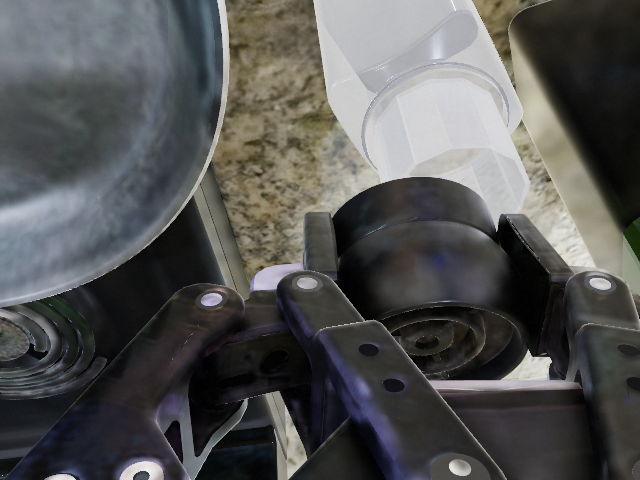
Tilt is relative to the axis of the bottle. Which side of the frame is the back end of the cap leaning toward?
Left
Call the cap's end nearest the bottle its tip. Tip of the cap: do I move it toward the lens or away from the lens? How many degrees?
Away from the lens, 2°
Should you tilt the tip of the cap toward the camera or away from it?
away
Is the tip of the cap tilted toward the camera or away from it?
toward
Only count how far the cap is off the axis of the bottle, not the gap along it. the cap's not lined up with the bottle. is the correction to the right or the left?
to the right
